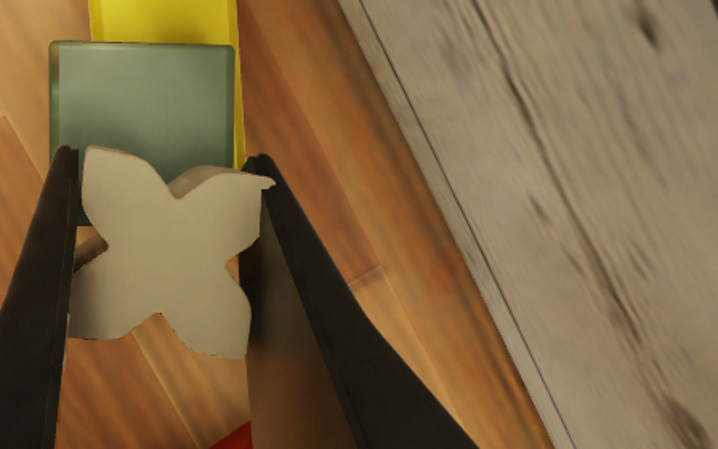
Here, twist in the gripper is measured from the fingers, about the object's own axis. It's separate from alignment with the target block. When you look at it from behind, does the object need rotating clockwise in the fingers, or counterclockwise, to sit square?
counterclockwise

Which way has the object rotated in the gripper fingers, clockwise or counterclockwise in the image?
Clockwise

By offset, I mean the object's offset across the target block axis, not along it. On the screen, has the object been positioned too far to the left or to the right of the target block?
It has been positioned too far to the right.

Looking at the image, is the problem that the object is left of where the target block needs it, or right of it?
It's right of it.

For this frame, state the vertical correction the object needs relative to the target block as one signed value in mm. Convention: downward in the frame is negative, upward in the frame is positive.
+15.3 mm

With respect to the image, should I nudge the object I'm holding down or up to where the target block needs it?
up

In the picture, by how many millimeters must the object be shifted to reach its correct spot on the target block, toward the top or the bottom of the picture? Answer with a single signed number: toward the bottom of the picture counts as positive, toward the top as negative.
-15.3 mm

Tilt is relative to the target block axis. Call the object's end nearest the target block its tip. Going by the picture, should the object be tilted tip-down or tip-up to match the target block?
tip-up

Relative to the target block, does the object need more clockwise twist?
No.
